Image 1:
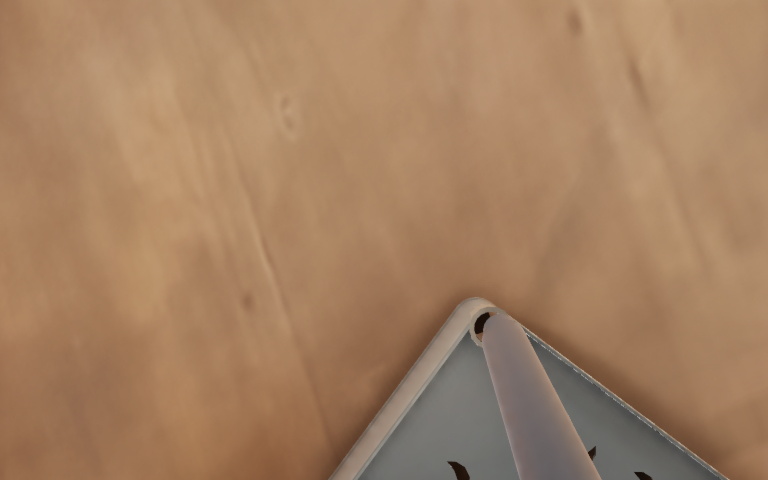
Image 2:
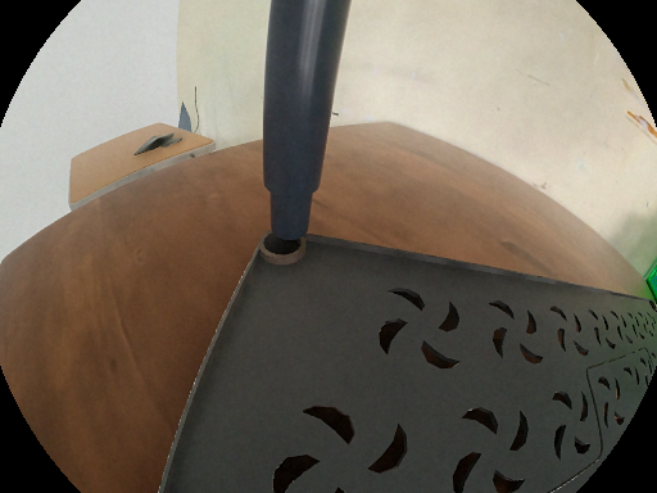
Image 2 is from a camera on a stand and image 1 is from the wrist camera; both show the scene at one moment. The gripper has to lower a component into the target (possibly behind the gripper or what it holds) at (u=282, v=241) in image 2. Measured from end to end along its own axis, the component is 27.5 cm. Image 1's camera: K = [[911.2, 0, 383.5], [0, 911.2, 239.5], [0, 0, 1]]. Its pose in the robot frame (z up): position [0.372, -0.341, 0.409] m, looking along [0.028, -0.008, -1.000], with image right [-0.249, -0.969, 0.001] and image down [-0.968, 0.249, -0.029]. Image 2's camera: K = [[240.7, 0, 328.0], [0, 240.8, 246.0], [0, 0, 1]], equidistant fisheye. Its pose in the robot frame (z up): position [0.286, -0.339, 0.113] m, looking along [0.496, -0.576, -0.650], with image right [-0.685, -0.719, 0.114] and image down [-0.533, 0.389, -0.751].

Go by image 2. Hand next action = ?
Swing the component's back end 8 degrees further from the camera, pivoting on its leading end. Move the component 2.5 mm to the left and 0.6 mm nearer to the camera. Then guide it straight in.
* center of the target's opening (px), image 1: [491, 328]
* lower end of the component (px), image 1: [500, 330]
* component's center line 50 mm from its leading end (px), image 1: [513, 363]
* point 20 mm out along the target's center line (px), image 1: [497, 331]
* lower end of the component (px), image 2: [289, 225]
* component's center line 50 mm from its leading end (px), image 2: [302, 63]
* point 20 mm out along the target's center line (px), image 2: [282, 189]
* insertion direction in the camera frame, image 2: [-0.11, 0.75, 0.65]
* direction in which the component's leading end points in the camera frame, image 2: [-0.14, 0.65, 0.75]
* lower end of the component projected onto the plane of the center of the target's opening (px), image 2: [289, 240]
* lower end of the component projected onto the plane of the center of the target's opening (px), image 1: [497, 329]

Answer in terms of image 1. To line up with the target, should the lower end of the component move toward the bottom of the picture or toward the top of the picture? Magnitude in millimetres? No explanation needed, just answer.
up, 0.4 mm
